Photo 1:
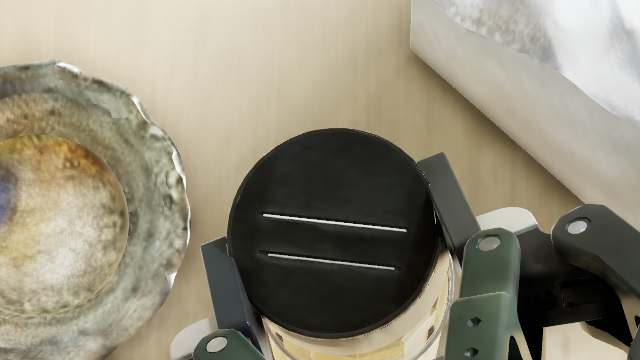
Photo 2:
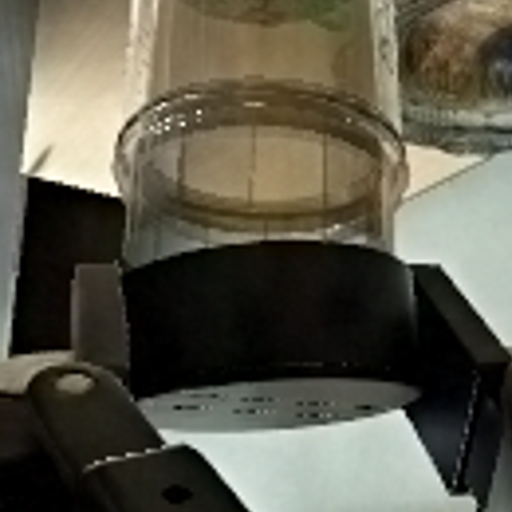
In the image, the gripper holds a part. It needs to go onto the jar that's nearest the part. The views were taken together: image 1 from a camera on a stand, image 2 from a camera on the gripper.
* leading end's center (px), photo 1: (344, 250)
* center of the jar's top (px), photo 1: (353, 267)
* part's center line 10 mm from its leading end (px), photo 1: (338, 241)
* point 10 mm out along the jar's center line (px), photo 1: (353, 257)
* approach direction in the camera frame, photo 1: [0.02, 0.27, 0.96]
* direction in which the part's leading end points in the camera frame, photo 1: [0.14, 0.26, 0.96]
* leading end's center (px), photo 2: (258, 289)
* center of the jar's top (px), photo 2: (258, 260)
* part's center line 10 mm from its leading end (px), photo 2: (263, 349)
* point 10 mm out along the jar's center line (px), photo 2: (256, 320)
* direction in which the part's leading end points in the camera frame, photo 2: [-0.02, -0.97, 0.24]
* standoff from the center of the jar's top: 0.34 cm
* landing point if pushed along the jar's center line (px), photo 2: (259, 269)
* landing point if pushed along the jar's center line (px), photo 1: (344, 254)

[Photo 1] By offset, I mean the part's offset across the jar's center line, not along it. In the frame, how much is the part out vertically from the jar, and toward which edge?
3.3 mm, toward the top edge

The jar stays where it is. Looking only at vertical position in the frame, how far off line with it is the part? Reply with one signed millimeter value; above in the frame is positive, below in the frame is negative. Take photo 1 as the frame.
+3.3 mm

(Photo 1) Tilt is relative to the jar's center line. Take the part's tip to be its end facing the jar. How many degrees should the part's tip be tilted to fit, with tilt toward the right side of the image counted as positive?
-7°

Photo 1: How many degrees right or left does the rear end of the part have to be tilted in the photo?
7° right.

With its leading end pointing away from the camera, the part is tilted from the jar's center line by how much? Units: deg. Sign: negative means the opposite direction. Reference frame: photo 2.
-3

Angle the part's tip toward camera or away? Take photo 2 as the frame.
away

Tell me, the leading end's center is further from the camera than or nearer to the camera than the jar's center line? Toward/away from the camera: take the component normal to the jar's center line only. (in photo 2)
further

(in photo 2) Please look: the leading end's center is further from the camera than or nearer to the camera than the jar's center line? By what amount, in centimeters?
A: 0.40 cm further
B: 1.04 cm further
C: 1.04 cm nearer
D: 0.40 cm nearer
A
